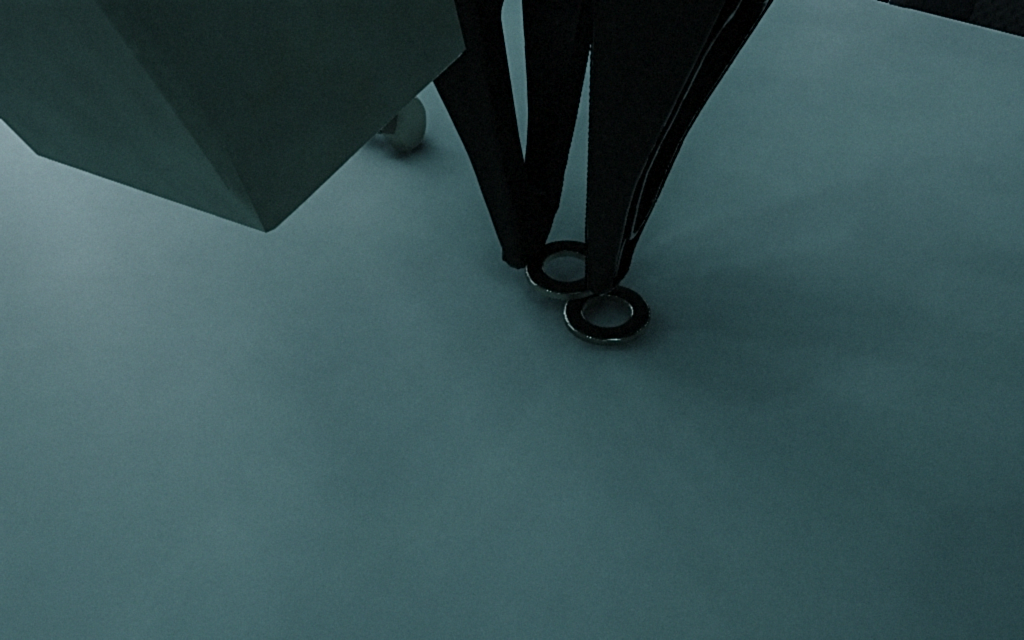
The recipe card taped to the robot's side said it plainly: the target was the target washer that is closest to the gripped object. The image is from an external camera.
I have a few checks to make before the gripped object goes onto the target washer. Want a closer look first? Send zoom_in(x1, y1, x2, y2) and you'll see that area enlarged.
zoom_in(410, 150, 670, 410)
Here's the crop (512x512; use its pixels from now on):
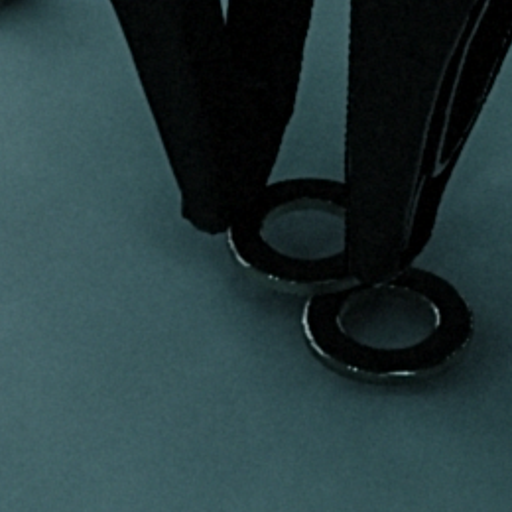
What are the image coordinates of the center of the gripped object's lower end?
(308, 239)
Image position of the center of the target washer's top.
(387, 315)
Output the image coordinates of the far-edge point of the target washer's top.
(386, 261)
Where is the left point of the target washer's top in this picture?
(301, 313)
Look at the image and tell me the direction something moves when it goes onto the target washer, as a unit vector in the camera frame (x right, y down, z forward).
[0.06, 0.75, 0.66]
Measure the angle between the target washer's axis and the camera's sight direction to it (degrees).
49.1
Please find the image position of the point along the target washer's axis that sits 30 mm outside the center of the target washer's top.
(397, 85)
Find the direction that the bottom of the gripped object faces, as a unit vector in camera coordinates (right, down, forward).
[0.04, 0.71, 0.71]
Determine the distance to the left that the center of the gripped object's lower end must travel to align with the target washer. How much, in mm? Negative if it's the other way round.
-9
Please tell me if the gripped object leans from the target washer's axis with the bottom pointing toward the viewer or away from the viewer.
away
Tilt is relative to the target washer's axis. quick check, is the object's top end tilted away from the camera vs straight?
no
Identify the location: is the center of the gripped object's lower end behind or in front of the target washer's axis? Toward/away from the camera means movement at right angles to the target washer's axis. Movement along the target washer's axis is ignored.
behind
